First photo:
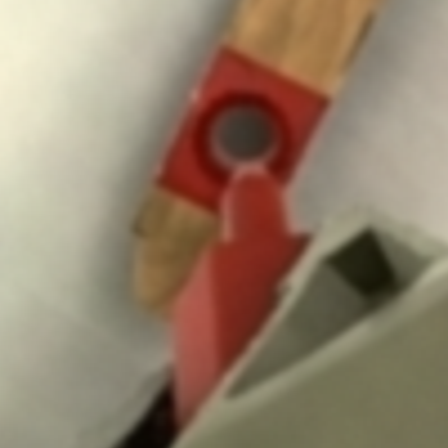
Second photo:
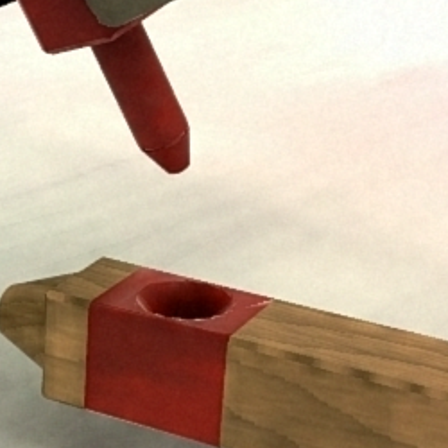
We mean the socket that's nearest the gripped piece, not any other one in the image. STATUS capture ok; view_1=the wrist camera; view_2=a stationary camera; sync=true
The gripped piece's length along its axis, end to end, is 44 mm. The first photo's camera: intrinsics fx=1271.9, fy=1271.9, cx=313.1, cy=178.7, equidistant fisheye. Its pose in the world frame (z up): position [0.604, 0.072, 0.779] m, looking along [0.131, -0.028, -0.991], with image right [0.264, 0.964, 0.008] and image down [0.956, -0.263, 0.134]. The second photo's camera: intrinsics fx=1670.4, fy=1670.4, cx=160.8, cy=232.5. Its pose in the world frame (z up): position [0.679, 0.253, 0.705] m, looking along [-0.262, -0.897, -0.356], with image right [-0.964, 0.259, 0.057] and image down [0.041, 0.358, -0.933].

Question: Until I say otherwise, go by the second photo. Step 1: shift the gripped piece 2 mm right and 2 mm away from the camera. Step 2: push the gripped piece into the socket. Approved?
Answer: Not yet. Swing the gripped piece's back end 26° right and 8° away from the camera, pivoting on its leading end. Then make that move, and slide it straight in.
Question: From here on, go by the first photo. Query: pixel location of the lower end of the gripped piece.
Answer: (251, 174)
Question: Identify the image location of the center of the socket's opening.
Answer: (241, 141)
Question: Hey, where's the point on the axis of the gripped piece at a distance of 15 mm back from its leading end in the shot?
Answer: (261, 256)
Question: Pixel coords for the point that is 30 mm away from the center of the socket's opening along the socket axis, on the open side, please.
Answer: (227, 171)
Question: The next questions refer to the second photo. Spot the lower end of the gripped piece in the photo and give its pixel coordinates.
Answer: (179, 169)
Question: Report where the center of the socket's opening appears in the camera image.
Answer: (184, 299)
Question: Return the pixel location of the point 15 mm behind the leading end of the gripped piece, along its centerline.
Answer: (131, 67)
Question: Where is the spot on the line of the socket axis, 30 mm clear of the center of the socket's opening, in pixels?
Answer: (199, 80)
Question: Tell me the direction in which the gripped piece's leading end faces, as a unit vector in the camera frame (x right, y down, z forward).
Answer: [0.40, 0.82, 0.42]
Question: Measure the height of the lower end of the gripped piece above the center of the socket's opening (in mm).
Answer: 19
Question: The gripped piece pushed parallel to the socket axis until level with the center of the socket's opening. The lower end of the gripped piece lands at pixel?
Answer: (170, 304)
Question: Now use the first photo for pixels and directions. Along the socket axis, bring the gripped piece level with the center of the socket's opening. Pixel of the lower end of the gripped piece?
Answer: (257, 155)
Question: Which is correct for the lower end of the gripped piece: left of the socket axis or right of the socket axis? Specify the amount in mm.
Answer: 2 mm right
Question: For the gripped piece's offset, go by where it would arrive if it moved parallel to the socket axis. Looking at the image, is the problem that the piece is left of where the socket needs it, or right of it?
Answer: It's right of it.
